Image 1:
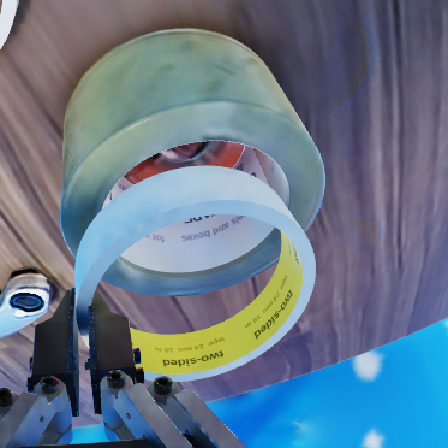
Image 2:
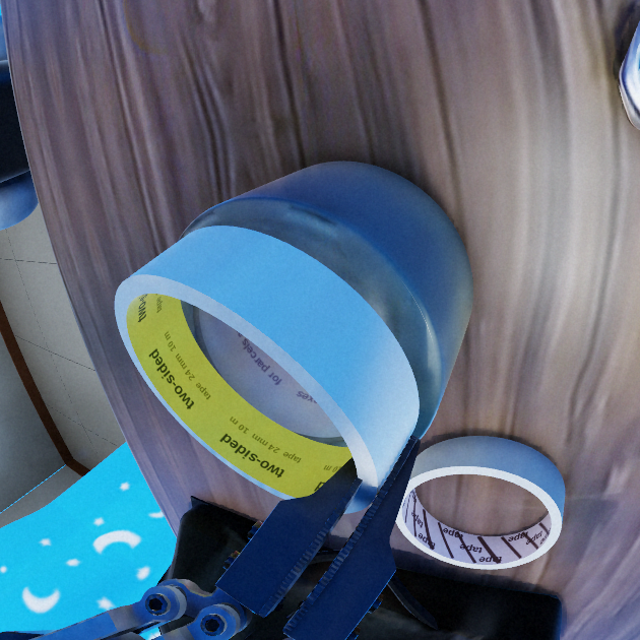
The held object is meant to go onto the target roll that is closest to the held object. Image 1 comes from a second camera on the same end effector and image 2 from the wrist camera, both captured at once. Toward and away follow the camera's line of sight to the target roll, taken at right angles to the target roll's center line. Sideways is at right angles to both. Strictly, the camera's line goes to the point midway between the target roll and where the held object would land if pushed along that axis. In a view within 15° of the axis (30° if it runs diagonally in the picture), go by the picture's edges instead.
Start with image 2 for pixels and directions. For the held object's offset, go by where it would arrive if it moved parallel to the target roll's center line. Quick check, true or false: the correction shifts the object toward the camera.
False
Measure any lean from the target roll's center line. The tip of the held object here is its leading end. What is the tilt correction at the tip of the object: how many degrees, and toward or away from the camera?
13° away from the camera
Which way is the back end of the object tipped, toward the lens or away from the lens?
Away from the lens
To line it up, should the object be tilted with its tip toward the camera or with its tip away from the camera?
Tilt it 13° with its tip away from the camera.
